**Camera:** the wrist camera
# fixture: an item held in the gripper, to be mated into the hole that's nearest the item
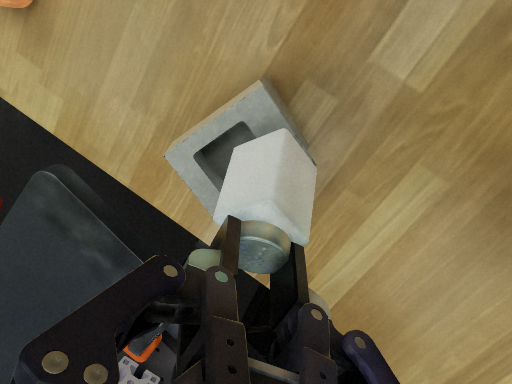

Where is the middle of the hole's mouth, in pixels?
(235, 163)

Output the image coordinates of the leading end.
(275, 157)

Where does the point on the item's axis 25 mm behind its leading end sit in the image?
(268, 191)

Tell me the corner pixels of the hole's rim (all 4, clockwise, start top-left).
(191, 155), (243, 119), (279, 170), (228, 204)

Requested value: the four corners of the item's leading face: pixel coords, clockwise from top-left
(232, 146), (286, 124), (319, 169), (267, 185)

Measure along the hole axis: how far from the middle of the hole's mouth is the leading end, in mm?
Can't tell exactly when looking along the axis: probably 13 to 40 mm. A side view would help.

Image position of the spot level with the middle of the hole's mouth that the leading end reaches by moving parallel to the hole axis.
(273, 150)

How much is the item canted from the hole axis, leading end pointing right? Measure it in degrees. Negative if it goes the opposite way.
+12

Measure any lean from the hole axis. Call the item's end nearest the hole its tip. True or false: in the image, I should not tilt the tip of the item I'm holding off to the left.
False

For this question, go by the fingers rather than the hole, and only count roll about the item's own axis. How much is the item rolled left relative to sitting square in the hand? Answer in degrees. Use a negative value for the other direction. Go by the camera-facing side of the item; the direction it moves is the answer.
-30

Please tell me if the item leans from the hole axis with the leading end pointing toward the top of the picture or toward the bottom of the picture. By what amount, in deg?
31 degrees up

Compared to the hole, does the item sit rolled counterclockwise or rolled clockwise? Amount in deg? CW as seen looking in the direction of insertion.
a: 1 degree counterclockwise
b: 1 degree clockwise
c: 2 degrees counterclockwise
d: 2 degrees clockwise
d

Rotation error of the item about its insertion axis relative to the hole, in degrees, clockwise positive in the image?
+2

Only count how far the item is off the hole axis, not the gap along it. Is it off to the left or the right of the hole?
right

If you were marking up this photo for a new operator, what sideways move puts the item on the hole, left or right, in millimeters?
Left, 22.5 mm

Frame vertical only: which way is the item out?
Toward the top
